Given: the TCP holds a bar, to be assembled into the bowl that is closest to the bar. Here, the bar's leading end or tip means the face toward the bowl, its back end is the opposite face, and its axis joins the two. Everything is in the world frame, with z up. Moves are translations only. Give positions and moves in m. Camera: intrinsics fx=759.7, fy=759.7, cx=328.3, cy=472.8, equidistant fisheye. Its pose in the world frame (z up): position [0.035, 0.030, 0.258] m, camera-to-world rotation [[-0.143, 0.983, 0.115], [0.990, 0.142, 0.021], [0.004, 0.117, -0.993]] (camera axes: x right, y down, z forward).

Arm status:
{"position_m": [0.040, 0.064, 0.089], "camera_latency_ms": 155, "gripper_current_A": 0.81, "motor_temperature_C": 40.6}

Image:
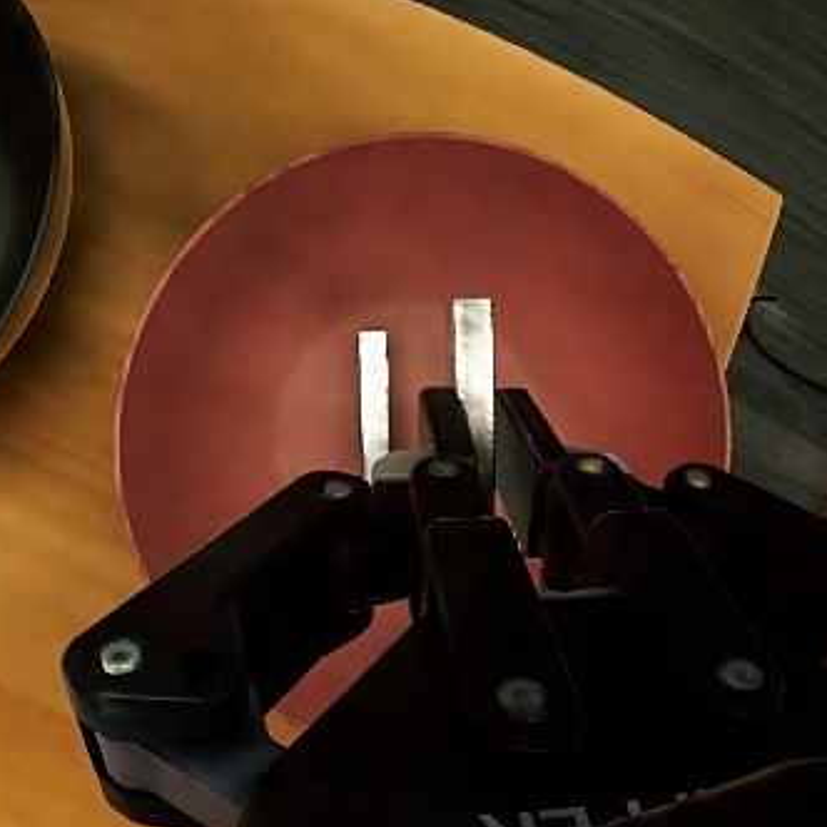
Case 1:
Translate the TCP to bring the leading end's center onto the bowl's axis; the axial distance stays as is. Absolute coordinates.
[0.048, 0.061, 0.089]
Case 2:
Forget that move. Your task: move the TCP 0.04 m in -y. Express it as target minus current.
[0.000, -0.040, 0.000]
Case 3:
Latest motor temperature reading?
40.6 C
